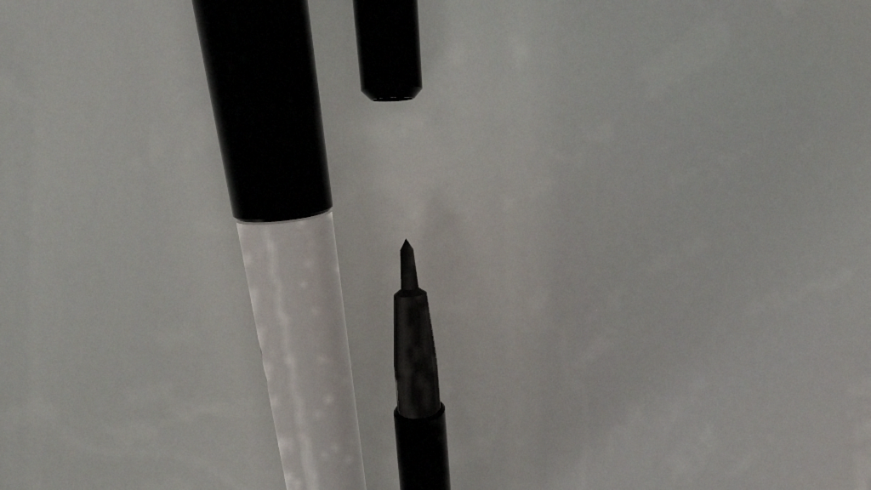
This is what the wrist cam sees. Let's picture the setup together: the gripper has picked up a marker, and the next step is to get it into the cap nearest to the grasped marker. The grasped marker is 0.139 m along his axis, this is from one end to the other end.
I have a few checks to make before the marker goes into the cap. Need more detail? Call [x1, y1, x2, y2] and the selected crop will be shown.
[210, 10, 620, 420]
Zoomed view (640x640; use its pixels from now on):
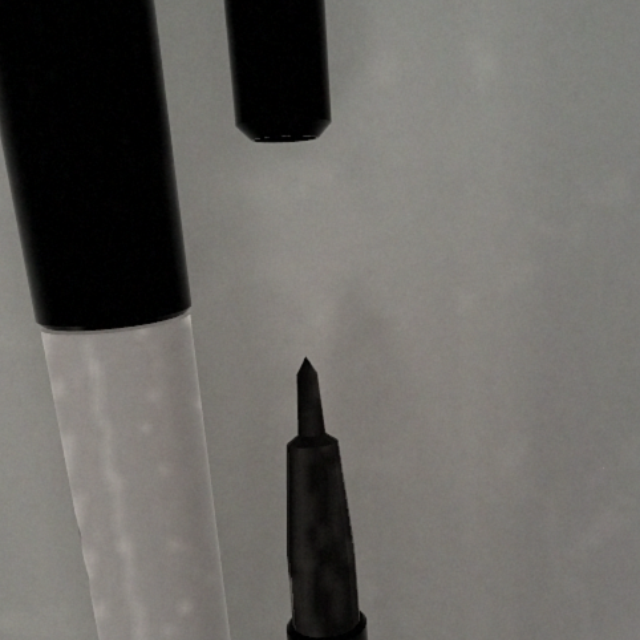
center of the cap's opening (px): (284, 139)
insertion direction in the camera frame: [-0.05, -0.96, -0.26]
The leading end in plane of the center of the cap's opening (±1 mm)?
no
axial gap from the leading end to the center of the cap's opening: 24 mm
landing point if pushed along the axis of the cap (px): (289, 137)
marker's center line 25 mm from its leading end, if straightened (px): (319, 550)
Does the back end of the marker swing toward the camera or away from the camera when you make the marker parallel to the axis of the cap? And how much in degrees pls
away, 10.0°
